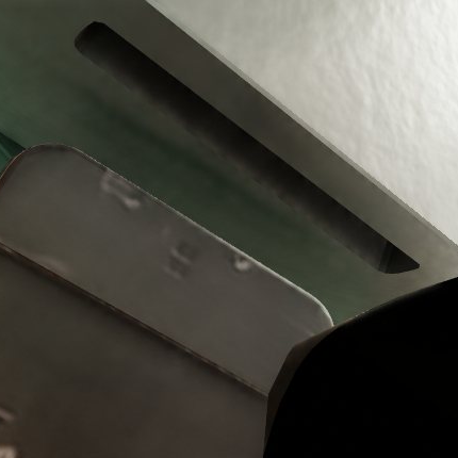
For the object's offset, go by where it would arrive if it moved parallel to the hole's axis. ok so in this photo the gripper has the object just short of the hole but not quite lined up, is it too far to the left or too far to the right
too far to the left
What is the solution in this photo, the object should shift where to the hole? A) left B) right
B
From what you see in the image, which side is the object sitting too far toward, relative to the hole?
The left
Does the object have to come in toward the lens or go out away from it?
in
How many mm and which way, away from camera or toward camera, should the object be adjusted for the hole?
10.5 mm toward the camera.
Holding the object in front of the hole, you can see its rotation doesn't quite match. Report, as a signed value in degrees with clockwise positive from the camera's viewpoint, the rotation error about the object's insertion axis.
-5 degrees
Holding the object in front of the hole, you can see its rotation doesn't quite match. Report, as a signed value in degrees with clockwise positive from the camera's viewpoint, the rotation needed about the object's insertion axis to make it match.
+5 degrees
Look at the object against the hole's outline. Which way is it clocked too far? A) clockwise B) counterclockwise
B
